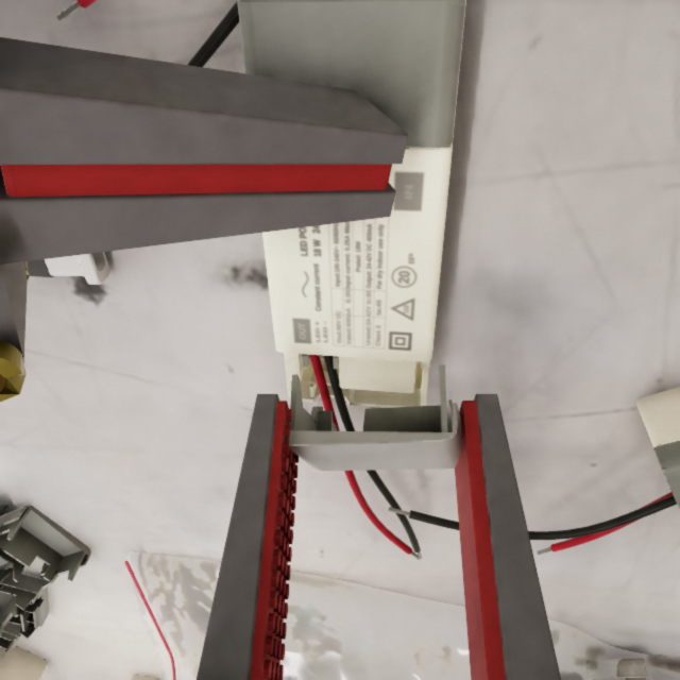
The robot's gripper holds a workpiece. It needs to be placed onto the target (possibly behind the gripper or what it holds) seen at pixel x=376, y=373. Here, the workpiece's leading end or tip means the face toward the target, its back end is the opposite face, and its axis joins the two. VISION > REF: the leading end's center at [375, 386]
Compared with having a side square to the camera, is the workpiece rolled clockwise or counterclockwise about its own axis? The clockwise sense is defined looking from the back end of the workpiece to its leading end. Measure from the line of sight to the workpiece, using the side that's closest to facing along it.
counterclockwise
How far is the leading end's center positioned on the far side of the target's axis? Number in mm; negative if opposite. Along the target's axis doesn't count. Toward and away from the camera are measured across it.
-3.4
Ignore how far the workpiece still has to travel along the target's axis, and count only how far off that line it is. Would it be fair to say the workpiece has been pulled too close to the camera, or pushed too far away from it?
pulled
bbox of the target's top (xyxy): [337, 351, 417, 394]
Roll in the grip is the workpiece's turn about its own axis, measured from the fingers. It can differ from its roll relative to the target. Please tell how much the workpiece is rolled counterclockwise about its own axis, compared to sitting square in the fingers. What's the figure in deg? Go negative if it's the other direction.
12
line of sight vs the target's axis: 41°
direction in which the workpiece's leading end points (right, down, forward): [0.04, -0.90, 0.43]
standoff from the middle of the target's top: 8.8 mm
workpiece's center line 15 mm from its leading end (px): [374, 447]
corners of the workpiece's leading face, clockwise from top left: [292, 374], [444, 364], [453, 398], [318, 404]
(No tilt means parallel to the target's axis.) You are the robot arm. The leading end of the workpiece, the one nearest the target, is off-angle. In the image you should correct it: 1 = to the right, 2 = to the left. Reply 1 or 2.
1
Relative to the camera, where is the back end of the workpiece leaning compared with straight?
Away from the camera
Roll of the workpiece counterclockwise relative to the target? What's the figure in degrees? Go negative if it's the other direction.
11
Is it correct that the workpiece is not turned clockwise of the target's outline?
Yes
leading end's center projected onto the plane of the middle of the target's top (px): [378, 363]
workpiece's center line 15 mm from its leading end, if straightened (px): [370, 431]
